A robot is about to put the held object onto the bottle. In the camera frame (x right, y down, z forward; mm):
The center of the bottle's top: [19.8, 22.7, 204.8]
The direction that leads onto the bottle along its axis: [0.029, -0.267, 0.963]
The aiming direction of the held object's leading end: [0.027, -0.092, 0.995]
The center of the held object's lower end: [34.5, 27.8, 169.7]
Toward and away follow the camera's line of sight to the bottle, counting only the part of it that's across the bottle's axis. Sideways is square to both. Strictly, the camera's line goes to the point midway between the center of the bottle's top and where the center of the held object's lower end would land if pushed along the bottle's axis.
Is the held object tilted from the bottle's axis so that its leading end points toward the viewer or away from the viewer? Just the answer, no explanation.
Away
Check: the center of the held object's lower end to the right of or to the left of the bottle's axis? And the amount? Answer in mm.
16.3 mm right
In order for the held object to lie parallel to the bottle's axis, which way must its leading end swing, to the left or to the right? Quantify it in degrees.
3 degrees right
